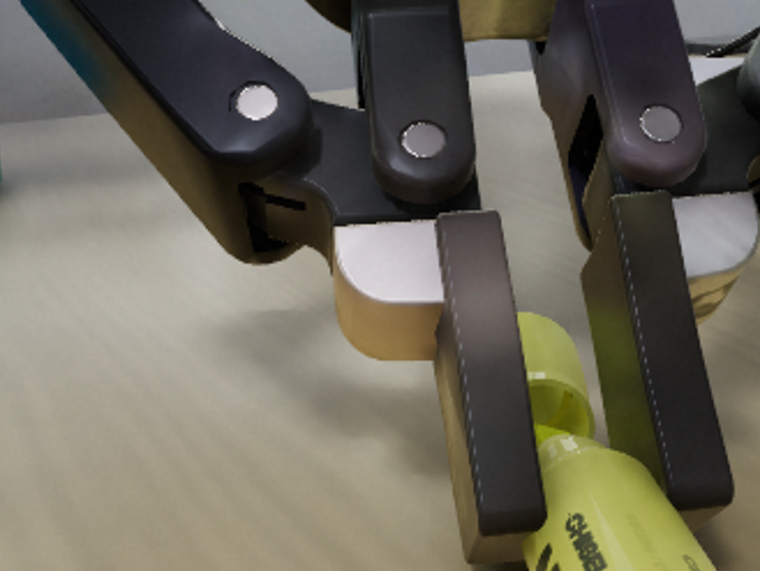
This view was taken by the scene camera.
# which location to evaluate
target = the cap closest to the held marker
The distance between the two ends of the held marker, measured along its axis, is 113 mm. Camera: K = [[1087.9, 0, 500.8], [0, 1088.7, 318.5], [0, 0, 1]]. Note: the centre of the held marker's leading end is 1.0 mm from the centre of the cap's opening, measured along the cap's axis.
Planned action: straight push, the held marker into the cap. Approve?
No. Tilt the held marker's tail end 3 degrees left, pivoting on its leading end. Then push it straight in.
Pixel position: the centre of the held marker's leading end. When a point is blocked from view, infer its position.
(540, 433)
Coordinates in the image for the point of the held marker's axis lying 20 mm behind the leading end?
(576, 506)
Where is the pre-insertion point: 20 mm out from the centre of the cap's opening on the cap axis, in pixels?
(565, 502)
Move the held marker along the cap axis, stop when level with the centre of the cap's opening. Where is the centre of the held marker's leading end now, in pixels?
(539, 430)
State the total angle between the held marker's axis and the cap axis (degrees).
4 degrees
